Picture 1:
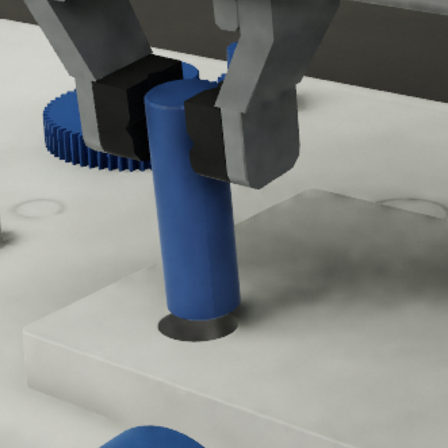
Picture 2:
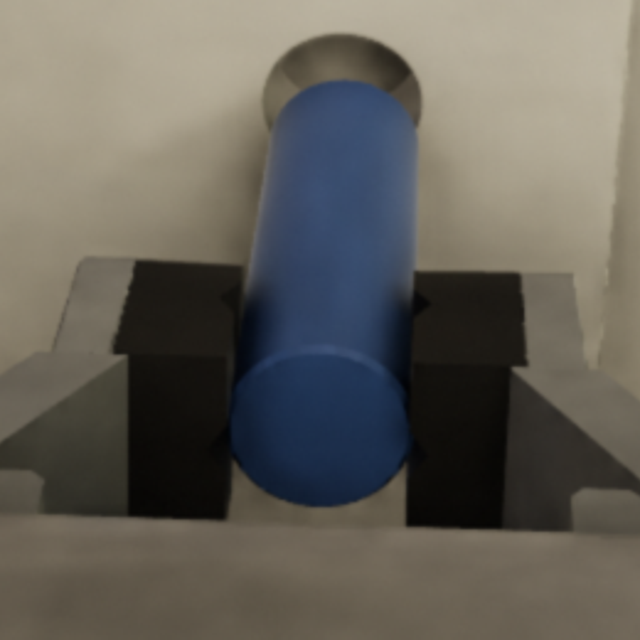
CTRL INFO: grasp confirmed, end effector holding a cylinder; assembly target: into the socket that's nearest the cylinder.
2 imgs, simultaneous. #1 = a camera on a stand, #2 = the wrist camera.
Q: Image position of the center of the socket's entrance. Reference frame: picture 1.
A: (198, 323)
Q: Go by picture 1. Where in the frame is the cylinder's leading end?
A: (203, 303)
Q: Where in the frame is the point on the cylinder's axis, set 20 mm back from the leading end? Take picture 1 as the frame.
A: (195, 220)
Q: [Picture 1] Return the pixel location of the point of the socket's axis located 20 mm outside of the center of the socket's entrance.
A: (194, 237)
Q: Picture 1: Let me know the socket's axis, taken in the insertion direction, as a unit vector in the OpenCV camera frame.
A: [0.06, 0.92, 0.40]
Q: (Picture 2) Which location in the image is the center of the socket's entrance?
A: (341, 105)
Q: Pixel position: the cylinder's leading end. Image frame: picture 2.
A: (344, 145)
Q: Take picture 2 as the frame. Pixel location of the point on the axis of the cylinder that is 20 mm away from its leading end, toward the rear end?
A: (335, 245)
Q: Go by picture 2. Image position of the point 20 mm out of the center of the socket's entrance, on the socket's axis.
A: (333, 215)
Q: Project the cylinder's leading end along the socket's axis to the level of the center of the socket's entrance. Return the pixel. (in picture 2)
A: (345, 127)
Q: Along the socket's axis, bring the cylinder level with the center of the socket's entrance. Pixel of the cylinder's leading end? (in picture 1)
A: (204, 318)
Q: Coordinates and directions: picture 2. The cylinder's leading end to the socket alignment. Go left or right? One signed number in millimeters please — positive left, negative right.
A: 0.6
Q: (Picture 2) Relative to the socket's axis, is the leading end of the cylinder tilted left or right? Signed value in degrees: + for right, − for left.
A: 0.5
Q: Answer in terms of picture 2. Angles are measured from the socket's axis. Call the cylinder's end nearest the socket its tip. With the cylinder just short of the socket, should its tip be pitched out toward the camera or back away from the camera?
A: Out toward the camera
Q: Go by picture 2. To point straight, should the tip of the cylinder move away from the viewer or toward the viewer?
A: toward
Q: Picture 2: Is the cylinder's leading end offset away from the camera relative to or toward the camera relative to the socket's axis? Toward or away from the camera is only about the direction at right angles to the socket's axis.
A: Away
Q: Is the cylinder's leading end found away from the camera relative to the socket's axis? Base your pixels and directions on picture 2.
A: Yes
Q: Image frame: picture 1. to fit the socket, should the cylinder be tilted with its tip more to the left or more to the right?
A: left
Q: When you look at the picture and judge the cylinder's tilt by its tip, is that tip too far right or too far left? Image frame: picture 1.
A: The tip is too far right.
